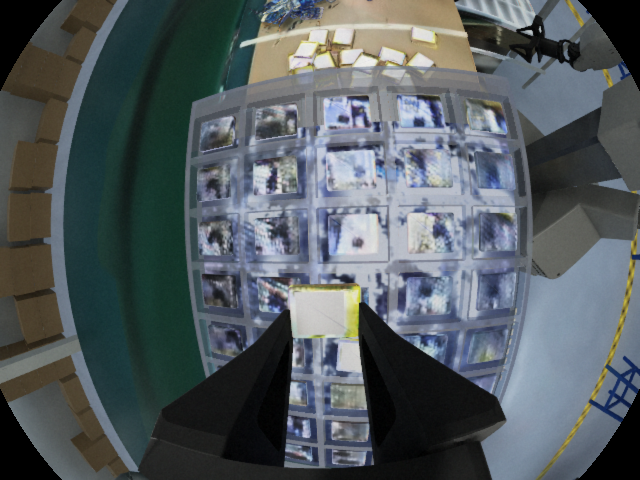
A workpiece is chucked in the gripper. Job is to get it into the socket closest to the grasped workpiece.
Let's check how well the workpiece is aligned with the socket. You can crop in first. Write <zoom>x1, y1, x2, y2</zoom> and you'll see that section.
<zoom>250, 230, 410, 390</zoom>
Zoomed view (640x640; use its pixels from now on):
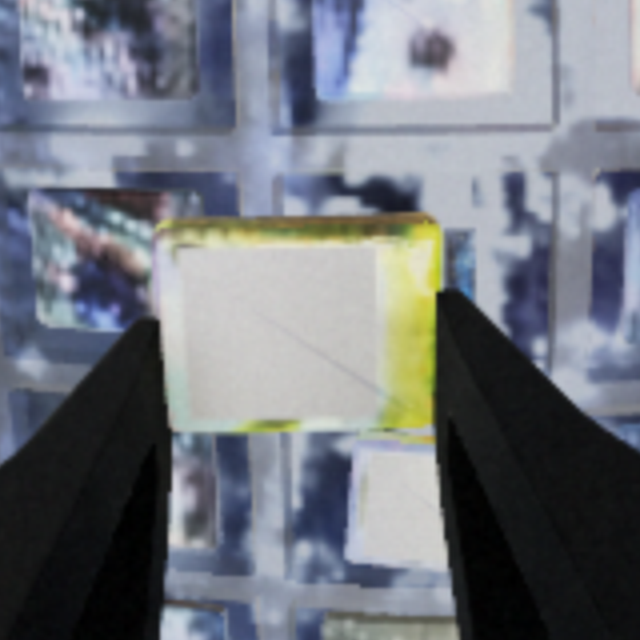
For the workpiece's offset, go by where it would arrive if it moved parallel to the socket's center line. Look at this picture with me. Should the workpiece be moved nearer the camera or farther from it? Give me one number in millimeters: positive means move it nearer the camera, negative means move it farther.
-5.4 mm
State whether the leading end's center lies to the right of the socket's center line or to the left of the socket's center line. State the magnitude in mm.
left, 13.3 mm
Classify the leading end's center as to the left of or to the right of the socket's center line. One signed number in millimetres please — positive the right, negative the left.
-13.3
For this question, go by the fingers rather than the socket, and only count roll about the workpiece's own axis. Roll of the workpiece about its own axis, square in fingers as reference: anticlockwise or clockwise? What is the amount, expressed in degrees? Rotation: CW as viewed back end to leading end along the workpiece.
clockwise, 1 deg
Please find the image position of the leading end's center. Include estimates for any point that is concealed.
(298, 318)
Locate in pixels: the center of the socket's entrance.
(414, 281)
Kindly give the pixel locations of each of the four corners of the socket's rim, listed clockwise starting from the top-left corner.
(270, 172), (559, 170), (552, 383), (277, 379)
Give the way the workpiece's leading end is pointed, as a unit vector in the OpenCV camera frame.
[0.02, -0.14, 0.99]
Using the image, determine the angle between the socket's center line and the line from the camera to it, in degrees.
18 deg
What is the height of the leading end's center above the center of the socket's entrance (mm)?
45.5 mm
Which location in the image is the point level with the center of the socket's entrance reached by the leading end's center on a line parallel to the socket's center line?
(347, 225)
